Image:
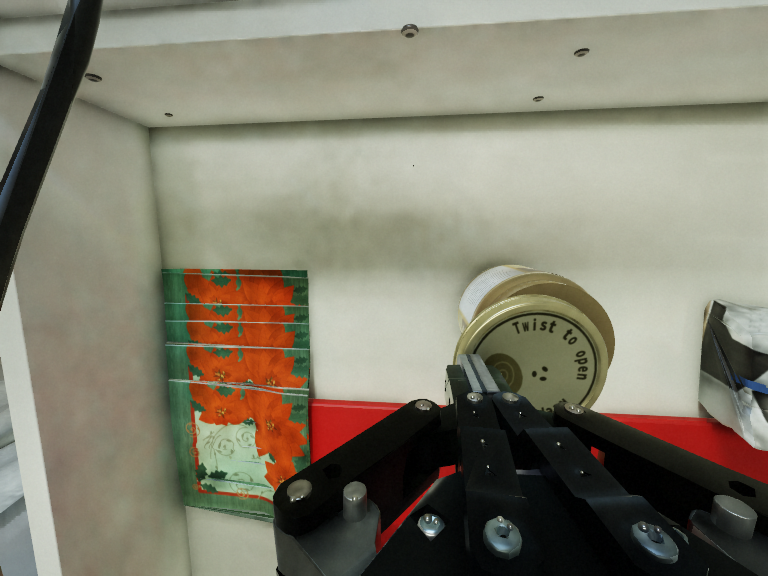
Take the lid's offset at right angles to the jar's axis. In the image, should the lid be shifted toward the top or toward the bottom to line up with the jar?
Toward the top
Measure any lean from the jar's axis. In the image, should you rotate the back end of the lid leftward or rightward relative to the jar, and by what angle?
Leftward, 3.5°
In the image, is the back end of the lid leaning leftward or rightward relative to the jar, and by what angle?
Rightward, 3.5°
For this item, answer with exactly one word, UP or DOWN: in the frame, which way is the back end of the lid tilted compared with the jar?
DOWN
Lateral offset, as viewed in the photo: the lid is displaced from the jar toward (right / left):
Left
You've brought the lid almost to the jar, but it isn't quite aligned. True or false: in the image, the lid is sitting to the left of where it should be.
True
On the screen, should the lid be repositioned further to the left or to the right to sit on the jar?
It should be repositioned further to the right.
